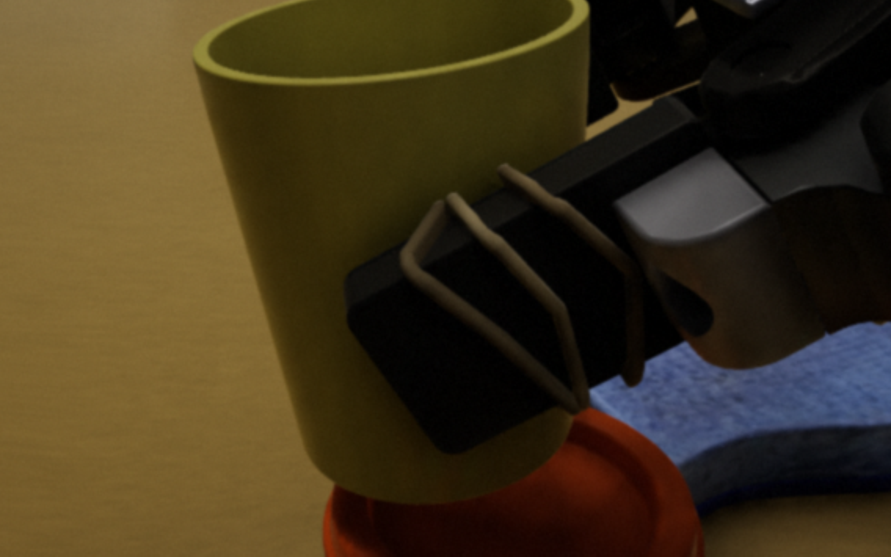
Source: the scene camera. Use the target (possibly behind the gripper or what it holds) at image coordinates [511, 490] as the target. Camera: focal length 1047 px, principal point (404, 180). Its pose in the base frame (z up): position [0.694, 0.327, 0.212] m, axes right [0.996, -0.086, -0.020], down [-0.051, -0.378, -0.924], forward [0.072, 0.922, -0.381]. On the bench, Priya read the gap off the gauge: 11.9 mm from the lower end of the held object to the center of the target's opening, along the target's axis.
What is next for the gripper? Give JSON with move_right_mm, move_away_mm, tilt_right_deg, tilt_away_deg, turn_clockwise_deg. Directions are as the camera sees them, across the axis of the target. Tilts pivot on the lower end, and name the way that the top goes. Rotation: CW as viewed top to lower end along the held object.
{"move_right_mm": 10.0, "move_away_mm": 0.2, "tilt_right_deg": 5, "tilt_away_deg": 0, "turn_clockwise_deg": 0}

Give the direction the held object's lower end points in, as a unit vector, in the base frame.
[0.09, -0.01, -1.00]

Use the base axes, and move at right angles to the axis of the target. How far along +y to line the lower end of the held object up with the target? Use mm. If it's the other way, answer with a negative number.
-1

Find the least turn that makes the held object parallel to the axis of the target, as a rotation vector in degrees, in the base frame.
[1, 5, 0]

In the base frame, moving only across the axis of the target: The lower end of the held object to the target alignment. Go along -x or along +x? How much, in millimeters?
10 mm +x

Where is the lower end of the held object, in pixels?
(436, 416)

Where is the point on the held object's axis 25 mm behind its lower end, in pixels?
(416, 248)

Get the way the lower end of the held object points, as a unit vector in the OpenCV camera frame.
[0.11, 0.92, 0.37]

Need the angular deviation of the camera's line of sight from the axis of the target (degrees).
51

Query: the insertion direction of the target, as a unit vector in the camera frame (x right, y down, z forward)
[0.02, 0.92, 0.38]

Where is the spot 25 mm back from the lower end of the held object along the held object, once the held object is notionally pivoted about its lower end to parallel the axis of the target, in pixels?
(435, 247)

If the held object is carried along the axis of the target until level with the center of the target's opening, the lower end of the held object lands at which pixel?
(437, 489)
